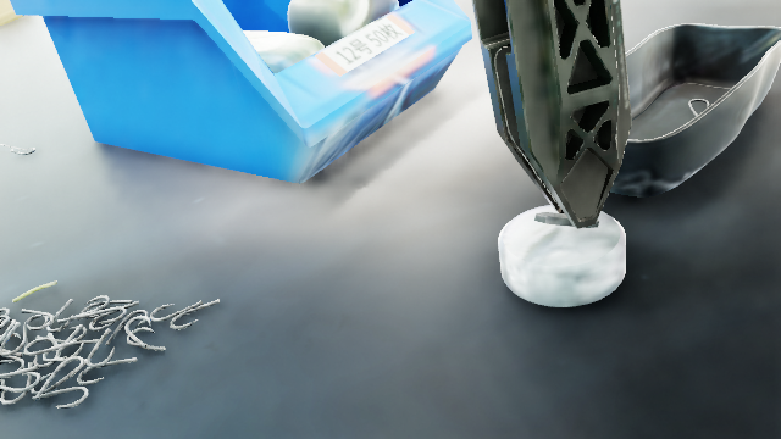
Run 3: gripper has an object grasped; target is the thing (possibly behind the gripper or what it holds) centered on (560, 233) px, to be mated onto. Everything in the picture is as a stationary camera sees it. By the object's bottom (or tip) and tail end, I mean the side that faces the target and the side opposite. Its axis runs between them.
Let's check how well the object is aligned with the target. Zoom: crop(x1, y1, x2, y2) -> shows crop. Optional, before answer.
crop(460, 160, 680, 380)
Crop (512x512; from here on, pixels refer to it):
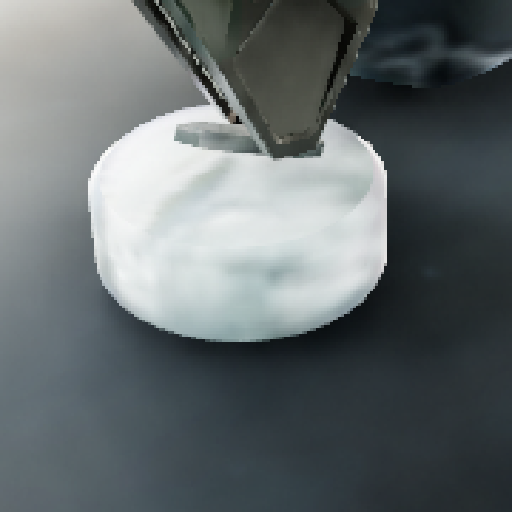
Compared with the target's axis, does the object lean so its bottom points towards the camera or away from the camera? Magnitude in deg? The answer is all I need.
Towards, 16°
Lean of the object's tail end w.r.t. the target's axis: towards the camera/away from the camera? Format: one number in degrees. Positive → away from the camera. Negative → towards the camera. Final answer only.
16
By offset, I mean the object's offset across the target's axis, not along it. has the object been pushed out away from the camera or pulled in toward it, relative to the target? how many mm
pulled in toward the camera, 2.0 mm
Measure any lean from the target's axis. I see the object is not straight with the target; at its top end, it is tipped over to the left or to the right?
It is tipped to the right.
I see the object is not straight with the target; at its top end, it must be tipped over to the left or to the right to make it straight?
It must be tipped to the left.
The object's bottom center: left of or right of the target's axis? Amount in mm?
Right, 1.7 mm
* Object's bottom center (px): [246, 147]
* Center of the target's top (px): [233, 170]
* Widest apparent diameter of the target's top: 291 px
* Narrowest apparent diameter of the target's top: 154 px
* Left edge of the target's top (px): [91, 176]
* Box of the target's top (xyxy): [91, 98, 382, 253]
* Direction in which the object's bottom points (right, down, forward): [-0.12, 0.94, 0.31]
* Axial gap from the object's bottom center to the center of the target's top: 4.6 mm
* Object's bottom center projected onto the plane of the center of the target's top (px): [248, 178]
